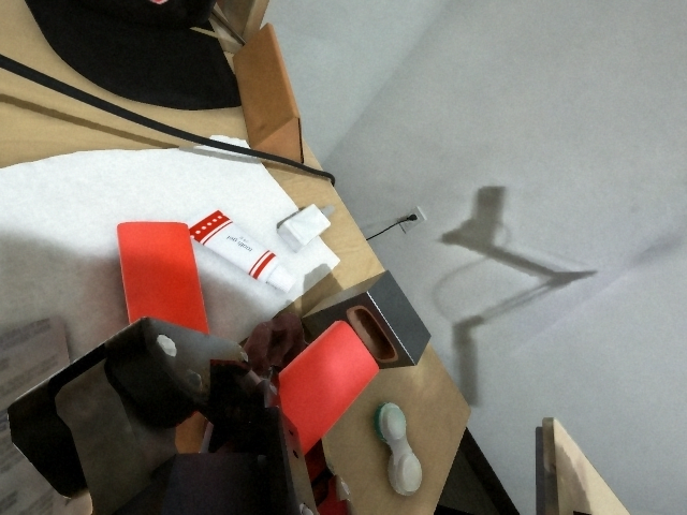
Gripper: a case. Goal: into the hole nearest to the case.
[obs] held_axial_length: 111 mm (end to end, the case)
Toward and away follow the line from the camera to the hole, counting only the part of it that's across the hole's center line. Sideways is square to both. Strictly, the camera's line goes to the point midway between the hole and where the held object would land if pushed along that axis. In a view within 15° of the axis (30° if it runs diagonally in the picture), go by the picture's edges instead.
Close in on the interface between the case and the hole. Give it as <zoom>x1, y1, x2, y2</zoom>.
<zoom>240, 240, 450, 450</zoom>
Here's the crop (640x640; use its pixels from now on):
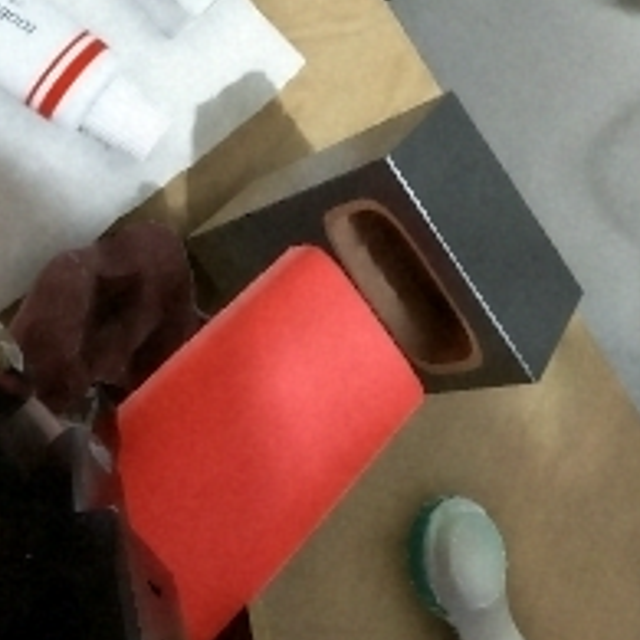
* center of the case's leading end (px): (356, 321)
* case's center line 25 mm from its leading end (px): (272, 408)
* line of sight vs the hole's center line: 50.8 deg
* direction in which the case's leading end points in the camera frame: [0.69, -0.52, 0.51]
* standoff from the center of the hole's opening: 2.0 cm
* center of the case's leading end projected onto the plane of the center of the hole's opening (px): (400, 265)
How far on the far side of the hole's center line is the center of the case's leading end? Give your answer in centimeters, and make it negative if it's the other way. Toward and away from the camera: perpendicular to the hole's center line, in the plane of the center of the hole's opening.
-0.6
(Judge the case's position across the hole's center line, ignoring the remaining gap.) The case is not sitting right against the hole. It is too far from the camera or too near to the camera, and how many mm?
Too near to the camera, by 6 mm.
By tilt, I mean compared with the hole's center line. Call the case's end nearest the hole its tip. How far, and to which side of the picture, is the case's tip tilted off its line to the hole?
5.0° to the right
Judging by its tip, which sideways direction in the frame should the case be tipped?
Left
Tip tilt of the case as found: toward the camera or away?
As found, the tip is tilted 15.1° toward the camera.
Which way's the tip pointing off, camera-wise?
Toward the camera.
